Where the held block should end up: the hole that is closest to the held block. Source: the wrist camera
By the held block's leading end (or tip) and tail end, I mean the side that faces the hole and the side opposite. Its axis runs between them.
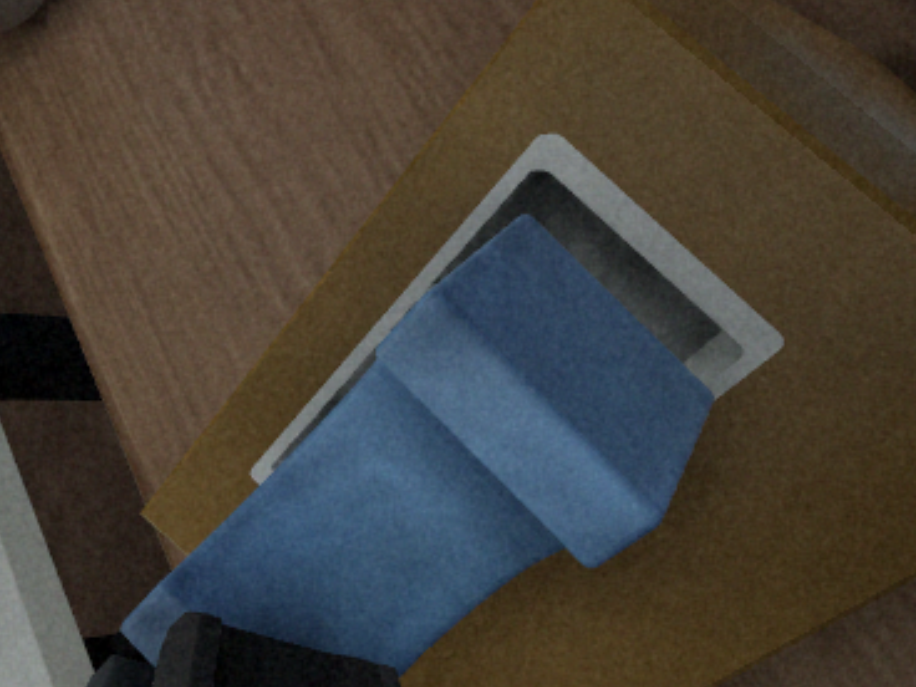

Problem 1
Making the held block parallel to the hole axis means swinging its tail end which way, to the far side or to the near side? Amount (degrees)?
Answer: 4.9° to the far side
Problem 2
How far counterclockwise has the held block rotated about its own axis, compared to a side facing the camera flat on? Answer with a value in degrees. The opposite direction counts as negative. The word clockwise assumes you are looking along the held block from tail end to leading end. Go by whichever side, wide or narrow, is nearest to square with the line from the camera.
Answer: -10.4
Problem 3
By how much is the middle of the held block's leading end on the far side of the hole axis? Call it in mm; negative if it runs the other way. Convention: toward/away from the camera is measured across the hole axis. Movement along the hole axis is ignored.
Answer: -5
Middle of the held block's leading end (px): [439, 468]
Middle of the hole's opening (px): [471, 419]
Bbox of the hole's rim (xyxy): [265, 163, 756, 611]
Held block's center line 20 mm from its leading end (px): [386, 542]
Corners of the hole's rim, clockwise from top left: [537, 163], [756, 345], [422, 611], [265, 472]
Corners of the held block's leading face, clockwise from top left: [526, 208], [728, 389], [373, 665], [227, 526]
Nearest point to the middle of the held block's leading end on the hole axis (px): [421, 493]
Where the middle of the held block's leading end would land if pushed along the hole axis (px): [488, 394]
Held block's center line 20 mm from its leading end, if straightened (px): [382, 554]
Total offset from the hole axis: 5 mm
